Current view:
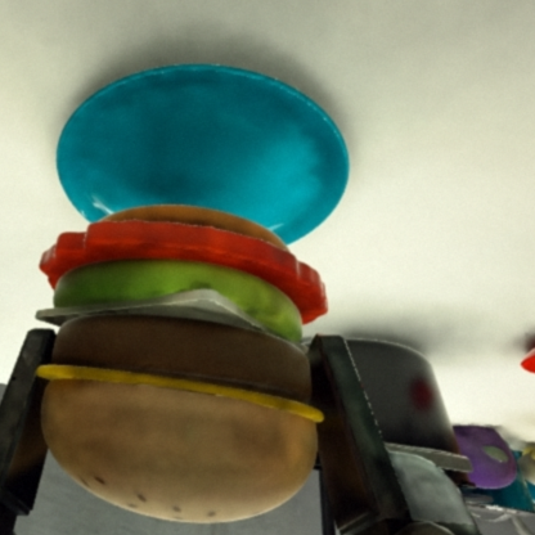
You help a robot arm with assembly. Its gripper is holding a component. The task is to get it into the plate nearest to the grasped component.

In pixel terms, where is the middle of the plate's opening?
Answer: (196, 193)
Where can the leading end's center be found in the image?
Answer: (184, 251)
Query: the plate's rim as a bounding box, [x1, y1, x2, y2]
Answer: [65, 76, 341, 257]
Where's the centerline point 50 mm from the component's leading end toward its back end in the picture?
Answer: (167, 431)
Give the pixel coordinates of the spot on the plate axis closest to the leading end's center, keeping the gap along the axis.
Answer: (191, 256)
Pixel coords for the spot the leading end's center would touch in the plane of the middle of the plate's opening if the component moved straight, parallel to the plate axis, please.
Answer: (190, 188)
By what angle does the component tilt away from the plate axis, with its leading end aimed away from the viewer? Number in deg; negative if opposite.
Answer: -6
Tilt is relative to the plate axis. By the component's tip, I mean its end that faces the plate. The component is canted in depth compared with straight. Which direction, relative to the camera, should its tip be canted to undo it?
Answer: Away from the camera
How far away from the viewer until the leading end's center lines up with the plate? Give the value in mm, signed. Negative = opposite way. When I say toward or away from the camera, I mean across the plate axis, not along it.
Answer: 3
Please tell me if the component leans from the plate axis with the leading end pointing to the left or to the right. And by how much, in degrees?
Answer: 0°
